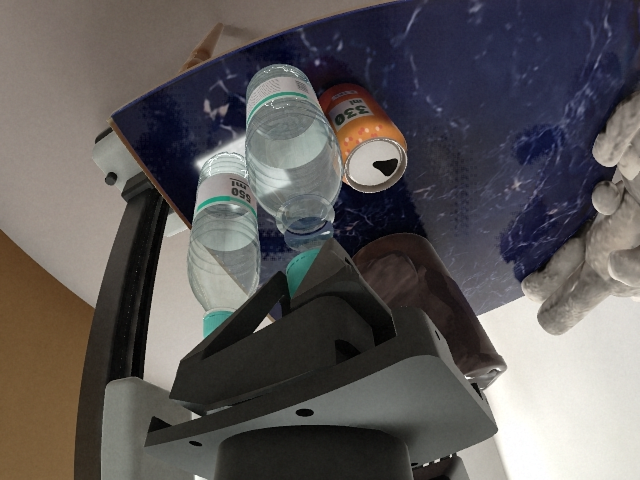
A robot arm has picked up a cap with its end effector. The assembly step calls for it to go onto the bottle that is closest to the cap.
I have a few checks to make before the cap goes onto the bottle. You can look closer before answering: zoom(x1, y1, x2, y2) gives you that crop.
zoom(260, 160, 410, 310)
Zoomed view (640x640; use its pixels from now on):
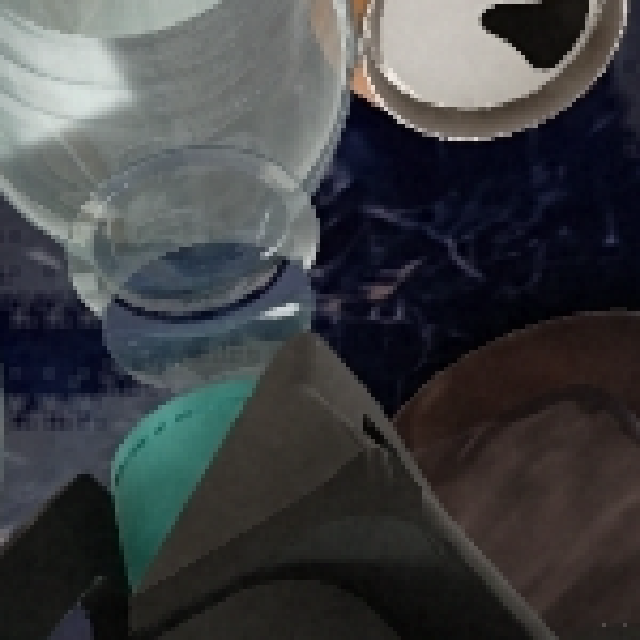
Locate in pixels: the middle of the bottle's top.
[194, 252]
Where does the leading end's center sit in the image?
[238, 464]
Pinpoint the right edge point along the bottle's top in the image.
[319, 225]
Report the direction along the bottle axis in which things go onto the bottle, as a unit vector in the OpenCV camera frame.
[-0.18, -0.72, 0.67]
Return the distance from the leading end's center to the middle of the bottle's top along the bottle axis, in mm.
24 mm
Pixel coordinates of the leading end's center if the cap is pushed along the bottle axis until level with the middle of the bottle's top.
[207, 322]
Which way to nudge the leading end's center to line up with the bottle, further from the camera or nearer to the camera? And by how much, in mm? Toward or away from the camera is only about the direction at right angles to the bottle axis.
nearer, 13 mm
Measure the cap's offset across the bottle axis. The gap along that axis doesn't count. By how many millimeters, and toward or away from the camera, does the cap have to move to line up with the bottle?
13 mm toward the camera.
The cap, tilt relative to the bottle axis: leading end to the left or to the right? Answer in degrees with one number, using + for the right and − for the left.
0
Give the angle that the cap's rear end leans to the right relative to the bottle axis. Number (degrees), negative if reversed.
0
